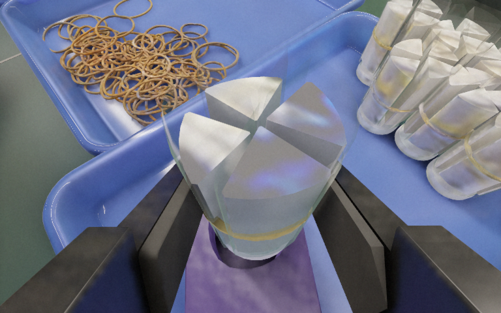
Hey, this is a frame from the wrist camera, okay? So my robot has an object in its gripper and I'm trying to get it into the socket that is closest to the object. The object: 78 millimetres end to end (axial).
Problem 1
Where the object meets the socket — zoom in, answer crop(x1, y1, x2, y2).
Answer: crop(130, 63, 380, 313)
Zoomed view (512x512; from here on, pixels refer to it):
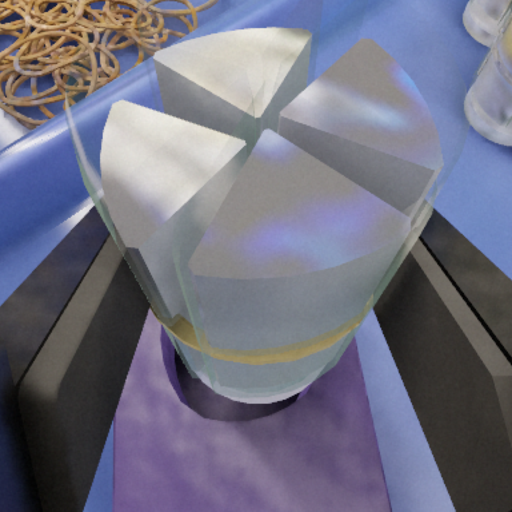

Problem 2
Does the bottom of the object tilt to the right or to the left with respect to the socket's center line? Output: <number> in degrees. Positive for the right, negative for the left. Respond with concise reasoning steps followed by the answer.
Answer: Bottom at (257, 322)
50 mm back along its center line: (260, 209)
If it were straight, that would be at (266, 245)
The difference has a component of 5.9 px to the left
At about 6.71 px/mm, that's 5.9 / 6.71 = 0.9 mm
Its rear end leans asin(0.9 / 50) = 1° that way, so its bottom points to the right
=> +1

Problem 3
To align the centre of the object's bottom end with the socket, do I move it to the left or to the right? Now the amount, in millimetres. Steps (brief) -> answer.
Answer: Bottom at (257, 322), socket at (240, 333)
Gap along the axis ≈ 9.5 mm
Pushed straight in, it lands at (255, 331)
Its miss has a component of 15.5 px to the right
Scale that way ≈ 3.94 px/mm
Offset = 15.5 / 3.94 = 3.9 mm
=> 3.9 mm left

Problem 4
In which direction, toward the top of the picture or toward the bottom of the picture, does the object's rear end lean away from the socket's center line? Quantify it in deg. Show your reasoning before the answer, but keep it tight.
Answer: Bottom at (257, 322)
50 mm back along its center line: (260, 209)
If it were straight, that would be at (266, 245)
The difference has a component of 36.0 px toward the top of the picture
At about 6.19 px/mm, that's 36.0 / 6.19 = 5.8 mm
Its rear end leans asin(5.8 / 50) = 7° that way, so its bottom points toward the bottom of the picture
=> 7° up

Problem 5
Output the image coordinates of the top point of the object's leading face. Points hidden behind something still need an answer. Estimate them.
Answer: (256, 253)

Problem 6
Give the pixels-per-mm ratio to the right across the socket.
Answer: 3.9

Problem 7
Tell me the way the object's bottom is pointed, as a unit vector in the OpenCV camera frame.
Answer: [0.01, 0.56, 0.83]

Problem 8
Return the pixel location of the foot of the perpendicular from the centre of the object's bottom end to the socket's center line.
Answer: (240, 324)
